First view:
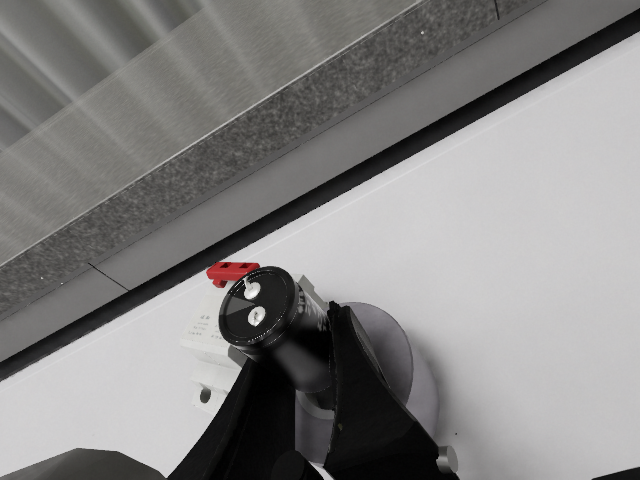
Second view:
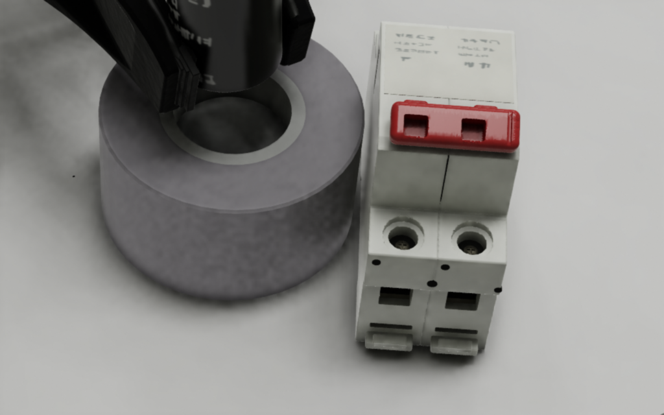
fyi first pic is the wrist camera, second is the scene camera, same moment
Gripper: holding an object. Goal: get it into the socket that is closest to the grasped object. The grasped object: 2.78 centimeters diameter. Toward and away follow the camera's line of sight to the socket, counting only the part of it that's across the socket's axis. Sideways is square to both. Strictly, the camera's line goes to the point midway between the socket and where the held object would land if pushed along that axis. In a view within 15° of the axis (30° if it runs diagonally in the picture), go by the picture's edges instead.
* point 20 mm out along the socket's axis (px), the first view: (310, 351)
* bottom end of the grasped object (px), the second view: (226, 56)
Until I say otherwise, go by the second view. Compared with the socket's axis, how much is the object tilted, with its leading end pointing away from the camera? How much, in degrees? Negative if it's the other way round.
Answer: -2
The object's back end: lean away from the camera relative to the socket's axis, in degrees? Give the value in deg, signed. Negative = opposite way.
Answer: 2
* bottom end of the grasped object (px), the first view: (316, 357)
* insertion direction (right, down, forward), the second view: [-0.08, 0.64, 0.77]
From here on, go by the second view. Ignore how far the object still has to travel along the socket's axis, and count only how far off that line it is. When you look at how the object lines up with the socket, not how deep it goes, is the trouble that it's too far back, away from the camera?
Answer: Yes
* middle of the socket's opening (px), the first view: (333, 372)
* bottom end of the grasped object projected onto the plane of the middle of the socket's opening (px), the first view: (337, 375)
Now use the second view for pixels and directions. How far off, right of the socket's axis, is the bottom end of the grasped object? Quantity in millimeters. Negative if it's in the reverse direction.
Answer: -2.1
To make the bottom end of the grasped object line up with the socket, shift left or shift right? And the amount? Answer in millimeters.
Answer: right, 2.1 mm
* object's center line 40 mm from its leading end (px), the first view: (260, 308)
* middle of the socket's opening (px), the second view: (232, 109)
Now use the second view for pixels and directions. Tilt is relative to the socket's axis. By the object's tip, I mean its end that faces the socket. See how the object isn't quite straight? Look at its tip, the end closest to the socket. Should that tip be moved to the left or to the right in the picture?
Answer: Left
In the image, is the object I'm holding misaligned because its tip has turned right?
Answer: Yes
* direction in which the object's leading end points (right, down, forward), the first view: [0.43, 0.59, 0.68]
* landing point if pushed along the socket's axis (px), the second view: (224, 105)
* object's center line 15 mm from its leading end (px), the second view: (224, 11)
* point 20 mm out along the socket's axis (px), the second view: (235, 54)
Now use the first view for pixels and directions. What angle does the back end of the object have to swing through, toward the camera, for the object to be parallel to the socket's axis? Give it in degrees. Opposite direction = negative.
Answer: -4
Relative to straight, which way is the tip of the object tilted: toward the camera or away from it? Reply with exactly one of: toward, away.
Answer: away
